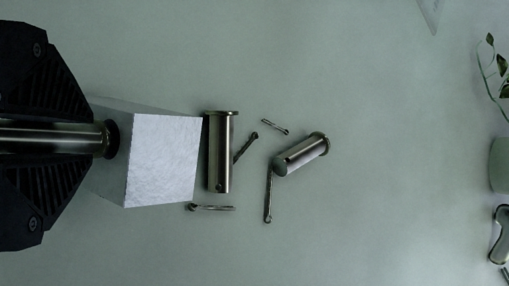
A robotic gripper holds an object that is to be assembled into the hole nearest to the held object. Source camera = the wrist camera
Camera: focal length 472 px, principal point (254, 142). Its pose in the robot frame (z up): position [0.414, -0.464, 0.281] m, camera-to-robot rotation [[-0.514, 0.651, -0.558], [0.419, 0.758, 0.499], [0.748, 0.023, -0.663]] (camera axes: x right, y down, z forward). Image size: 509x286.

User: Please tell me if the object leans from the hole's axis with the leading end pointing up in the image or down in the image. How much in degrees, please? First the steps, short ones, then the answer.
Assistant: Leading end at (97, 138)
30 mm back along its center line: (41, 137)
If it were straight, that would be at (34, 138)
The difference has a component of 0.9 px up in the image
At about 2.33 px/mm, that's 0.9 / 2.33 = 0.4 mm
Its back end leans asin(0.4 / 30) = 1° that way, so its leading end points down in the image
=> down, 1°

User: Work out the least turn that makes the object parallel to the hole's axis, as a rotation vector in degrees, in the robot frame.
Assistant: [7, 8, 1]

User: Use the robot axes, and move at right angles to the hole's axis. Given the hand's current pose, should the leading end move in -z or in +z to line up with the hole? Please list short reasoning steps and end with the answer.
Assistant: Move down in the image ≈ 0.1 mm, along [0.65, 0.76, 0.01]
Move away from the camera ≈ -1.7 mm, along [0.01, 0.01, -1.00]
z: 0.1 × 0.01 + -1.7 × -1.0 = 1.7 mm
=> +z

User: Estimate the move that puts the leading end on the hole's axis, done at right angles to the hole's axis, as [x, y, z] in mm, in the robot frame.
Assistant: [0.0, 0.1, 1.7]

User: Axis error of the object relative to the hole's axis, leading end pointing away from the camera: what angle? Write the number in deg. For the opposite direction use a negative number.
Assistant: +11

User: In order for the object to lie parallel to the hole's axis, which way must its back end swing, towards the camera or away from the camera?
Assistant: away

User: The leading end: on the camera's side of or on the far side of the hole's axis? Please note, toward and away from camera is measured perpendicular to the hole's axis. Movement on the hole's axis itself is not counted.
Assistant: far side

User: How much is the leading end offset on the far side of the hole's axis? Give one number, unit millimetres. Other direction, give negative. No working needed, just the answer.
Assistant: +1.7

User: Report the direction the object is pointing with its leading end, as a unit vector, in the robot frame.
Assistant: [-0.73, 0.65, -0.19]

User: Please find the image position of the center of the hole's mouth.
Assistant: (108, 139)

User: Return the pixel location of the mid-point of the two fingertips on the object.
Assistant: (60, 137)

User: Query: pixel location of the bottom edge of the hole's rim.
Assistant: (108, 159)

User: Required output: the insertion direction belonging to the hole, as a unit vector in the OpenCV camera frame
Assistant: [0.66, 0.00, 0.75]

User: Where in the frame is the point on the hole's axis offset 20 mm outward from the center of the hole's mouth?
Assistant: (69, 138)

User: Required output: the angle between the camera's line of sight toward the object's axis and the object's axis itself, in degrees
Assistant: 49°

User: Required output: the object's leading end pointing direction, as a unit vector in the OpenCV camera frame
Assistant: [0.51, 0.01, 0.86]

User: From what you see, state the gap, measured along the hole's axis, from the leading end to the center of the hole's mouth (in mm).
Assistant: 4.8 mm

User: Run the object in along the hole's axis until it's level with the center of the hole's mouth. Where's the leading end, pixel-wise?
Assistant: (106, 139)

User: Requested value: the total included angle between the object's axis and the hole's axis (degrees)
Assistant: 11°
